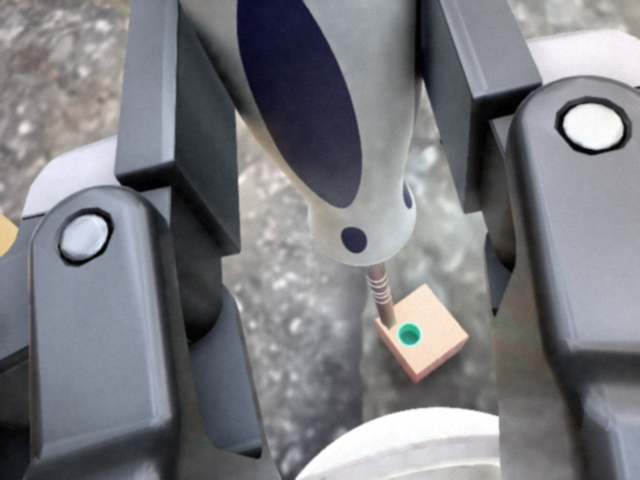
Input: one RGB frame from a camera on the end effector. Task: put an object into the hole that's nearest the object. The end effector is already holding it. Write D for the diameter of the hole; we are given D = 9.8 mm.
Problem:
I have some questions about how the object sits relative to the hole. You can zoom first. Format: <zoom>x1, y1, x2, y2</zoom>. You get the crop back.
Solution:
<zoom>340, 280, 440, 380</zoom>
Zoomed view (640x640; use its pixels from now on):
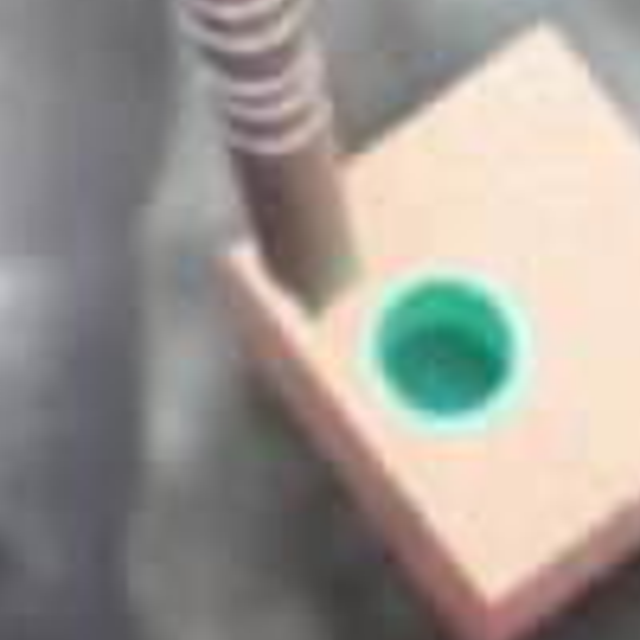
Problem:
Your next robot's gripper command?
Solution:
Swing the object's top 2 deg right and 4 deg down in the image, pivoting on its bottom. Shift the object 8 mm right. Then slide it straight in.
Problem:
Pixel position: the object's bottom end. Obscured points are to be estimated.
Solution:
(322, 304)
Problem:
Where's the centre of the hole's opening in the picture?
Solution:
(444, 347)
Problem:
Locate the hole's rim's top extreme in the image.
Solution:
(440, 278)
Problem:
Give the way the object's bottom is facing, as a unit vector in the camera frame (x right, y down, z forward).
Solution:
[0.18, 0.41, 0.89]
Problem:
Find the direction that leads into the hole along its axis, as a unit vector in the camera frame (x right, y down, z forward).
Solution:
[0.15, 0.34, 0.93]
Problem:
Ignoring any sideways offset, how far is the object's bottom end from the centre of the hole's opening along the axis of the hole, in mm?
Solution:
Unclear from nearly end-on: roughly 7 to 33 mm. A side view would help.
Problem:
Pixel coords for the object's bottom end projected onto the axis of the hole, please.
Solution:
(447, 297)
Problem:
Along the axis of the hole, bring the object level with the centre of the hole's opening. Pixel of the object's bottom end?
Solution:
(328, 353)
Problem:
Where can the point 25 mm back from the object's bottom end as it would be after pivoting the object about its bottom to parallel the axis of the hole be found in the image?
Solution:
(312, 225)
